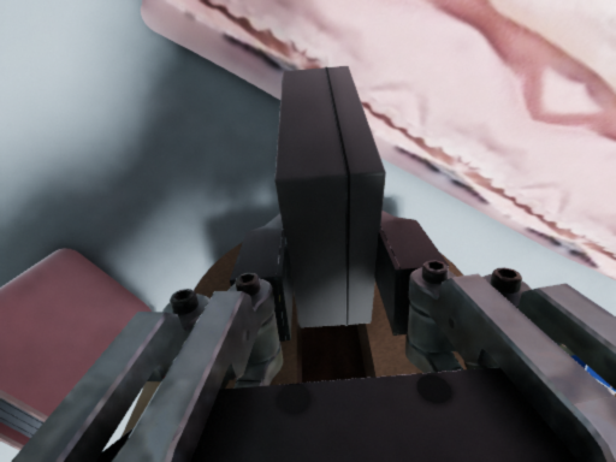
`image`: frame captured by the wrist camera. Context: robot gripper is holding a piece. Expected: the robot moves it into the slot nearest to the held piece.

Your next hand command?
Tilt the piece's tail end 5 deg away from the camera, pivoting on its leading end. Shift the piece 22 mm towards the camera. Then push it straight in.
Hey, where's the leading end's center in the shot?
(327, 251)
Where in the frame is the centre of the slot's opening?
(328, 303)
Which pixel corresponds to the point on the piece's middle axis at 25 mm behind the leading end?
(326, 211)
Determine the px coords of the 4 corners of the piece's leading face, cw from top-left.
(297, 201), (347, 197), (371, 324), (299, 329)
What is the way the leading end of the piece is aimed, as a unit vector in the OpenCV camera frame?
[0.07, 0.72, 0.69]
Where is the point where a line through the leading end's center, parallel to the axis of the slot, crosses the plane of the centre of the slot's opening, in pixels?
(328, 268)
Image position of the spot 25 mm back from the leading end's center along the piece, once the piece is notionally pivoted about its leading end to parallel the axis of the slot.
(326, 208)
